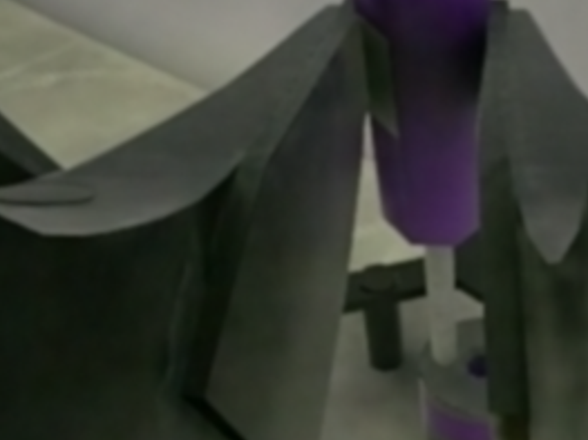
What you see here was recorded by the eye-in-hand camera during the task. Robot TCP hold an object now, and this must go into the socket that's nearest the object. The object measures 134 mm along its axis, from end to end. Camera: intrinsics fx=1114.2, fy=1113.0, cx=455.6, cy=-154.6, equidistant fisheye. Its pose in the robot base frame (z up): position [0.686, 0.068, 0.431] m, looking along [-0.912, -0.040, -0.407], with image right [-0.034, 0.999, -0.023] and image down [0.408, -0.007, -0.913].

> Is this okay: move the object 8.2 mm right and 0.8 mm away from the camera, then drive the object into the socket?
No. Tilt the object's top 18° away from the camera, pivoting on its bottom. Then make that move, and slide it straight in.

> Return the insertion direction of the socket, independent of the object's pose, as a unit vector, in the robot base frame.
[0.00, 0.00, -1.00]

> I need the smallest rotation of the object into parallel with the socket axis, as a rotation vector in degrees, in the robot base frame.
[1, -18, 0]

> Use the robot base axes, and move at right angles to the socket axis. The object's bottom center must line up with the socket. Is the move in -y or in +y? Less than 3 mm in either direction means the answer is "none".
+y
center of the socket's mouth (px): (483, 362)
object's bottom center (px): (445, 360)
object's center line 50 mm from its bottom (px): (438, 258)
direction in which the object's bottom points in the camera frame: [0.01, 0.75, 0.67]
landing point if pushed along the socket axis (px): (445, 366)
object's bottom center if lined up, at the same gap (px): (483, 356)
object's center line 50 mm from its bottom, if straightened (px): (437, 193)
